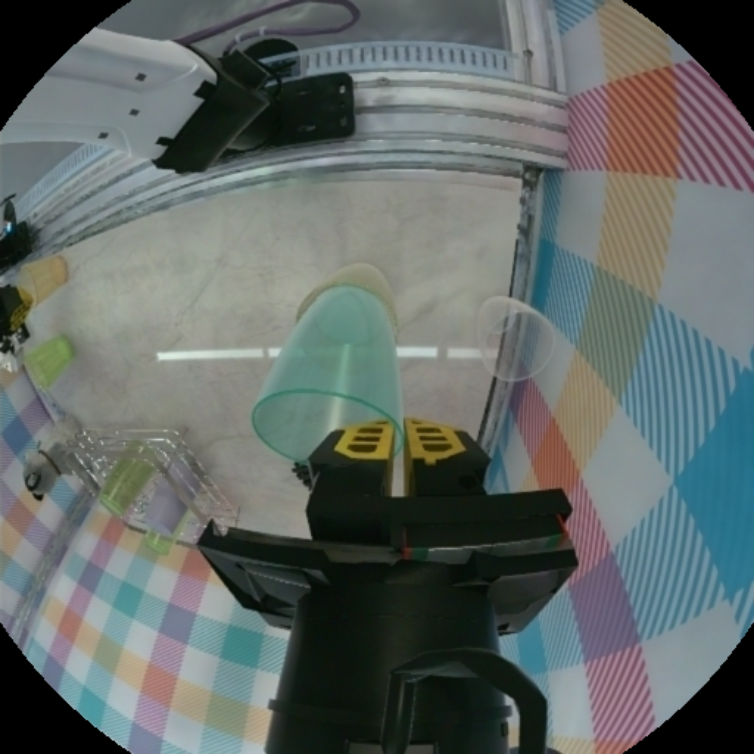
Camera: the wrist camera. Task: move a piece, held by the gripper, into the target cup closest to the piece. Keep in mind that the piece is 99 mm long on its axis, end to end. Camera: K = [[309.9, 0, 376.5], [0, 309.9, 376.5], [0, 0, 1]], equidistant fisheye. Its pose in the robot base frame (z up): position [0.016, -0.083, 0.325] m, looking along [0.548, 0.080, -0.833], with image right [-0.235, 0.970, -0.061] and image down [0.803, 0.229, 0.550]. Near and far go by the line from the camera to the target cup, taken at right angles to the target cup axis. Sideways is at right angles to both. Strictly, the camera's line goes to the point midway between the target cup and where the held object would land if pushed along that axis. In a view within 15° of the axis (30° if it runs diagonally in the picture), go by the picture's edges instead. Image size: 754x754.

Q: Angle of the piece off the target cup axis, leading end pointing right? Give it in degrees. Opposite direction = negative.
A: -5
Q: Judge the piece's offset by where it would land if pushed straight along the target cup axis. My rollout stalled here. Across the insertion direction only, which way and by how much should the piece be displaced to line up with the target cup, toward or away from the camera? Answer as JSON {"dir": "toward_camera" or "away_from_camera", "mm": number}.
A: {"dir": "away_from_camera", "mm": 18.0}
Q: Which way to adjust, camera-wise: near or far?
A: Far.
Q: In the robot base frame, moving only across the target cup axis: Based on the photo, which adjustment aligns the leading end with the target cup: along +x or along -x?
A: +x
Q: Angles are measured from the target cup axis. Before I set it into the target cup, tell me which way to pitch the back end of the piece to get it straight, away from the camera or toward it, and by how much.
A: Toward the camera by 15°
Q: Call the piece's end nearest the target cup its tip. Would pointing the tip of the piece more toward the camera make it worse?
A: Yes
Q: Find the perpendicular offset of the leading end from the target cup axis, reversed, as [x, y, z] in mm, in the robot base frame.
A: [18.0, -1.1, 0.0]
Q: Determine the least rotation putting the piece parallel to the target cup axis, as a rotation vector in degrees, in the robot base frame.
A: [3, -15, 0]
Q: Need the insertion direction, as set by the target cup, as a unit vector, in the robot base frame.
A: [0.00, 0.00, -1.00]
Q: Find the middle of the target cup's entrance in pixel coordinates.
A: (345, 331)
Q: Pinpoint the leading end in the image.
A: (349, 315)
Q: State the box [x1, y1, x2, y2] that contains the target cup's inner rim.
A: [297, 284, 395, 374]
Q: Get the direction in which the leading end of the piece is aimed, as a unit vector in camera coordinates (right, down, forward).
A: [0.06, -0.76, 0.65]
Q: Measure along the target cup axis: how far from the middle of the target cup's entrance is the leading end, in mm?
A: 8.8 mm
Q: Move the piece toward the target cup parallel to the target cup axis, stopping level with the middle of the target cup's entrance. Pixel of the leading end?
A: (351, 310)
